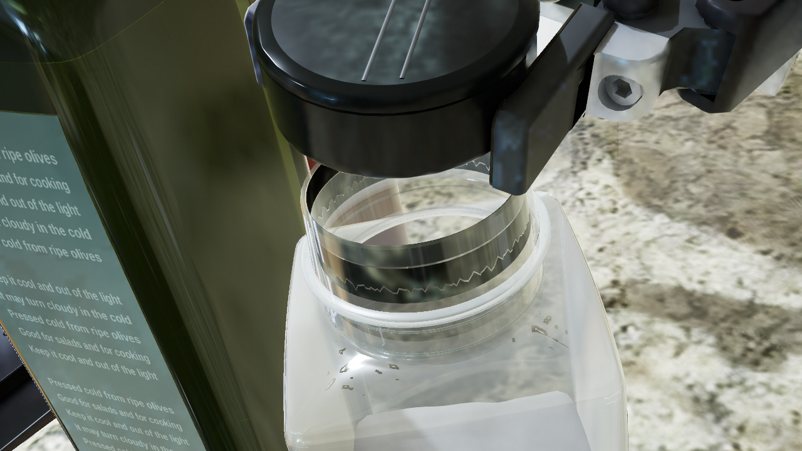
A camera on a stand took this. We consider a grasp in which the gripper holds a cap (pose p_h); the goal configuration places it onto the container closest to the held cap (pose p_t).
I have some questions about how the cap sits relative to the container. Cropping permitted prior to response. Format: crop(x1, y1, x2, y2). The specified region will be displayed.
crop(180, 0, 610, 430)
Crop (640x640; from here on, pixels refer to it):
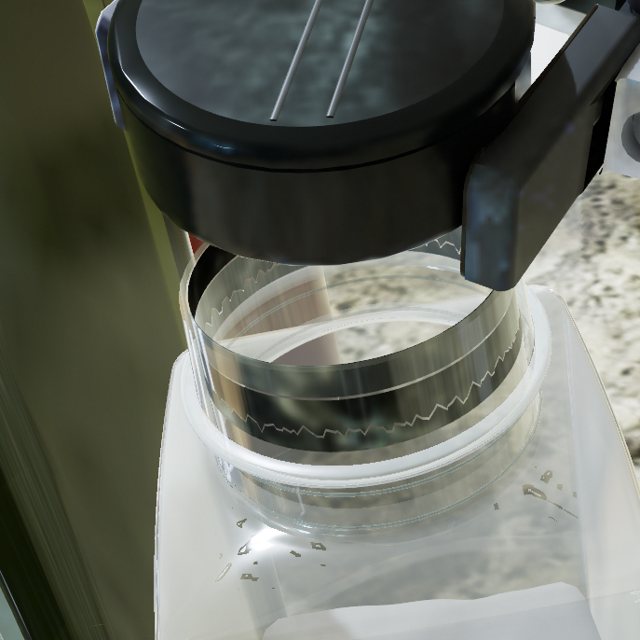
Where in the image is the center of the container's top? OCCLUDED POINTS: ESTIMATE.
(345, 261)
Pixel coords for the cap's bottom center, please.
(330, 126)
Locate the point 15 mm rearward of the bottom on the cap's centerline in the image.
(321, 36)
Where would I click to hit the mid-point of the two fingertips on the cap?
(278, 173)
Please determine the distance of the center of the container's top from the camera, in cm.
18.1 cm
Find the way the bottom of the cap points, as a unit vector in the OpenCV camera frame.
[0.08, 0.65, 0.75]
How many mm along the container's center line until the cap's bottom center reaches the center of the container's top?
17 mm
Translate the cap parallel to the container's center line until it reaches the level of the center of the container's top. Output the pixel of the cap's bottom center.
(348, 231)
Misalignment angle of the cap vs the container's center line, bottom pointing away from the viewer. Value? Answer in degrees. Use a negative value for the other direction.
12
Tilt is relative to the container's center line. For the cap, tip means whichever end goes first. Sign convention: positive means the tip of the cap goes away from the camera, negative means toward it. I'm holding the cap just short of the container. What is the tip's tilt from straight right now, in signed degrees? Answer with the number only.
12
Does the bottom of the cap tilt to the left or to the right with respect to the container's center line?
Left
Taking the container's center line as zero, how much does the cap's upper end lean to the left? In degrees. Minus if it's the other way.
-3
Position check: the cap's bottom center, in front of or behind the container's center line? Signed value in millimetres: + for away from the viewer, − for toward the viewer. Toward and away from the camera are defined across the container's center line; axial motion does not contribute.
8
